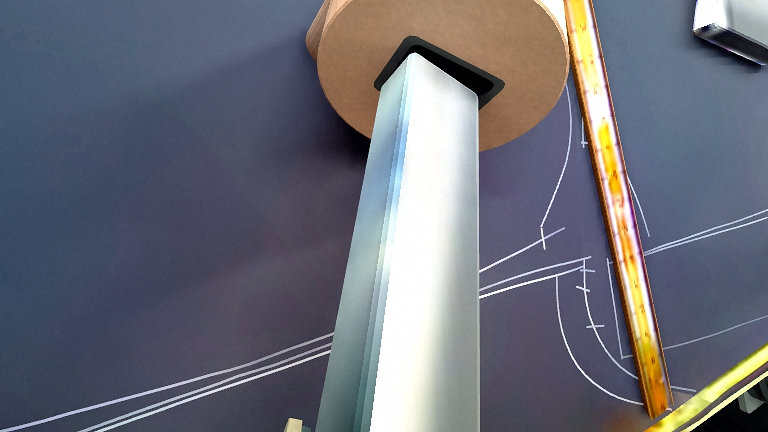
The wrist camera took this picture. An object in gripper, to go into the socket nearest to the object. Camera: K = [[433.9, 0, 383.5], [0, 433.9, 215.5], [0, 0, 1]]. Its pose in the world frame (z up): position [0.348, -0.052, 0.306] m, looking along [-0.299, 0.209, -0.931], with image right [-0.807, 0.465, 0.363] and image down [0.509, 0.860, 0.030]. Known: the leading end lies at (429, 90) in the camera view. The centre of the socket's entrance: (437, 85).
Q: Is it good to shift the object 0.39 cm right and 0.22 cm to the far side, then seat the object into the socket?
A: No. Swing the object's tail end 7.7° to the far side, pivoting on its leading end. Twist it 6.0° counterclockwise, as seen from its tail end. Then make that move, and push it straight in.
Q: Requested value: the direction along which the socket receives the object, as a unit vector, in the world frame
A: [-0.68, -0.61, -0.41]
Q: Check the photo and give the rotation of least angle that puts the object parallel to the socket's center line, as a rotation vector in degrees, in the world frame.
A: [-6, 4, 4]
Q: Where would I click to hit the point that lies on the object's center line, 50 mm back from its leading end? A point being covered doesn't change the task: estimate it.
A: (422, 166)
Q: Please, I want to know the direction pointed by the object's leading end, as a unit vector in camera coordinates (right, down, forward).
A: [0.12, -0.81, 0.57]
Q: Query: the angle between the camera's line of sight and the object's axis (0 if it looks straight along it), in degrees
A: 38.6°
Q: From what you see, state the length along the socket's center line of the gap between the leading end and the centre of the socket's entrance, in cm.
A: 0.54 cm
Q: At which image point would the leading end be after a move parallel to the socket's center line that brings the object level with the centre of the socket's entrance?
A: (430, 81)
